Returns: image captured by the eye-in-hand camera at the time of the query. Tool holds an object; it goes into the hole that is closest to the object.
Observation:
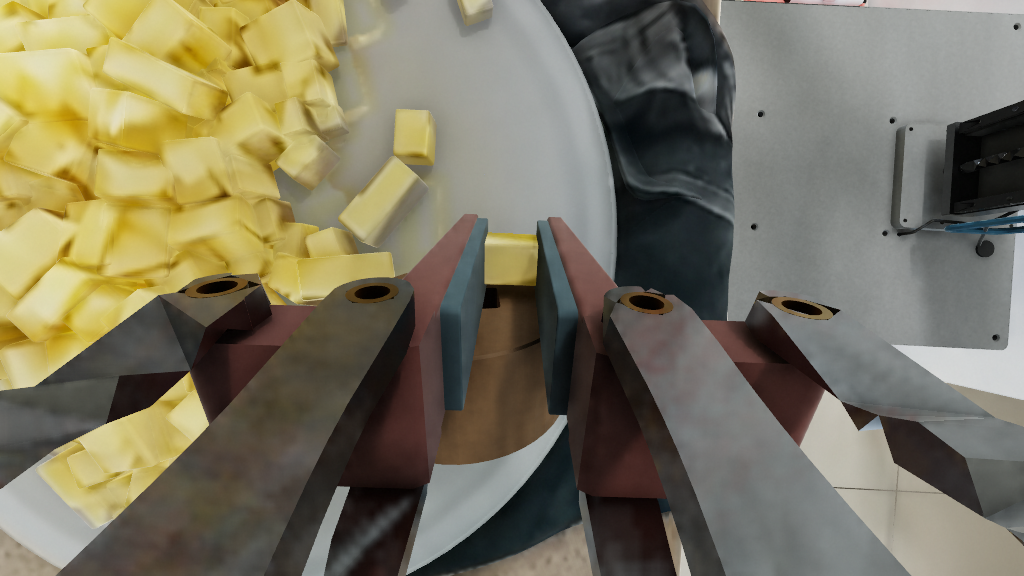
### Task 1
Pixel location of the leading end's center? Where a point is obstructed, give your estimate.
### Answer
[506, 277]
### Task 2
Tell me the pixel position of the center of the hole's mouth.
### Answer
[462, 298]
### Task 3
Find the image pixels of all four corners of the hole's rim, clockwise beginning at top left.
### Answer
[427, 290], [496, 287], [500, 307], [422, 312]
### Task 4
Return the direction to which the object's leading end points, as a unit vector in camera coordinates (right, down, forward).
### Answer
[-0.08, 0.93, 0.37]
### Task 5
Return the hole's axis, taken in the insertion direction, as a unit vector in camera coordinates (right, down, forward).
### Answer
[0.00, 0.92, 0.39]
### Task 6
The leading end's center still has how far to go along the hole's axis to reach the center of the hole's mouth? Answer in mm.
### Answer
5.2 mm
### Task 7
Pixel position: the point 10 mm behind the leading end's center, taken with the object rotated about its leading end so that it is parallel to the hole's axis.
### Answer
[506, 244]
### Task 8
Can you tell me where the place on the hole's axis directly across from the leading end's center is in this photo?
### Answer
[461, 282]
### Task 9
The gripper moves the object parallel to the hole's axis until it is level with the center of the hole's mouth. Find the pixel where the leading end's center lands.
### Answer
[507, 294]
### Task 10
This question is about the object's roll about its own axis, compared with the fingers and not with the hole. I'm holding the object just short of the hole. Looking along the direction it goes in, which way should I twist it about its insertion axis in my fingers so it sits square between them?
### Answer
Clockwise
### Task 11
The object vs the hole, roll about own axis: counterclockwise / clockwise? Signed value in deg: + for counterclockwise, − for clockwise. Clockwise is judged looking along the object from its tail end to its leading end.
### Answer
0
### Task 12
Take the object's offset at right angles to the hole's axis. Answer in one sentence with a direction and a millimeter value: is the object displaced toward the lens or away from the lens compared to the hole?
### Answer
It is displaced 2.2 mm away from the lens.
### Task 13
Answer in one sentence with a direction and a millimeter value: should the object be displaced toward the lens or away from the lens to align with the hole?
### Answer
It should be displaced 2.2 mm toward the lens.
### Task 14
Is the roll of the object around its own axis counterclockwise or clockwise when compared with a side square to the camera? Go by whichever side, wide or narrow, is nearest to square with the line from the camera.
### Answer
Counterclockwise
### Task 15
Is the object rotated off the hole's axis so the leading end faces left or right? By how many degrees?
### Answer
5 degrees left
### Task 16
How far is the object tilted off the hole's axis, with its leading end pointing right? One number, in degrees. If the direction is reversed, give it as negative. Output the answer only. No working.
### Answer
-5
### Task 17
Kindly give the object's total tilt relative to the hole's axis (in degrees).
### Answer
5
